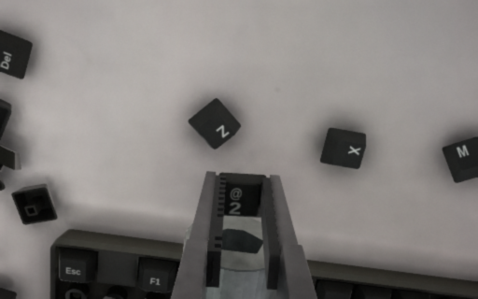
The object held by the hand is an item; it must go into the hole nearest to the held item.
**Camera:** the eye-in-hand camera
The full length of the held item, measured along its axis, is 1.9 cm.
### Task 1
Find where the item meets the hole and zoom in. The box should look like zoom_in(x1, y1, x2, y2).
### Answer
zoom_in(180, 160, 300, 280)
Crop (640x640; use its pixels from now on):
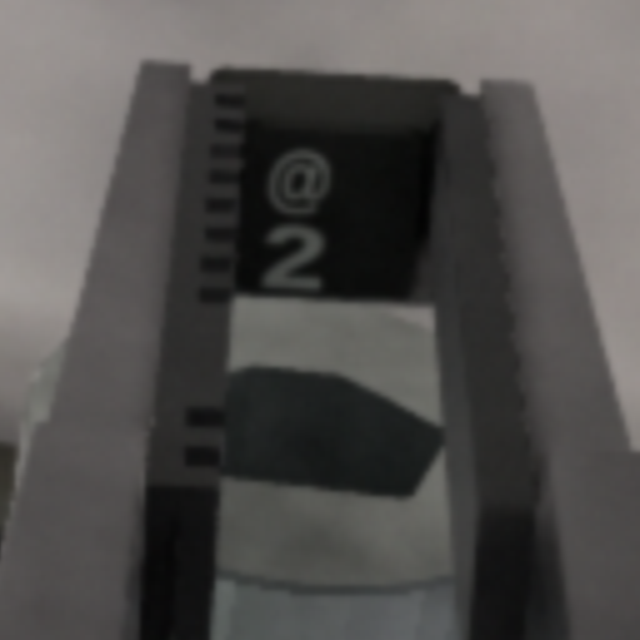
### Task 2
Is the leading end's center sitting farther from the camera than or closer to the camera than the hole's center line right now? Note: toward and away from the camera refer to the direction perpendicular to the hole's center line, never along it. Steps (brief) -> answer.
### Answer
Leading end at (320, 309), hole at (298, 426)
Gap along the axis ≈ 8.2 mm
Pushed straight in, it lands at (304, 404)
Its miss has a component of 22.7 px farther from the camera
Scale that way ≈ 7.11 px/mm
Offset = 22.7 / 7.11 = 3.2 mm
Final answer: Farther
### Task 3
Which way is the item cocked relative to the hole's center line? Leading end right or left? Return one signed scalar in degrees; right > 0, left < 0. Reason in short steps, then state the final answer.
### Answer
Leading end at (320, 309)
10 mm back along its center line: (328, 187)
If it were straight, that would be at (339, 189)
The difference has a component of 10.7 px left
At about 13.91 px/mm, that's 10.7 / 13.91 = 0.8 mm
Its back end leans asin(0.8 / 10) = 5° that way, so its leading end points right
Final answer: +5
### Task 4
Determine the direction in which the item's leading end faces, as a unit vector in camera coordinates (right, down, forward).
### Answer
[-0.06, 0.93, 0.37]
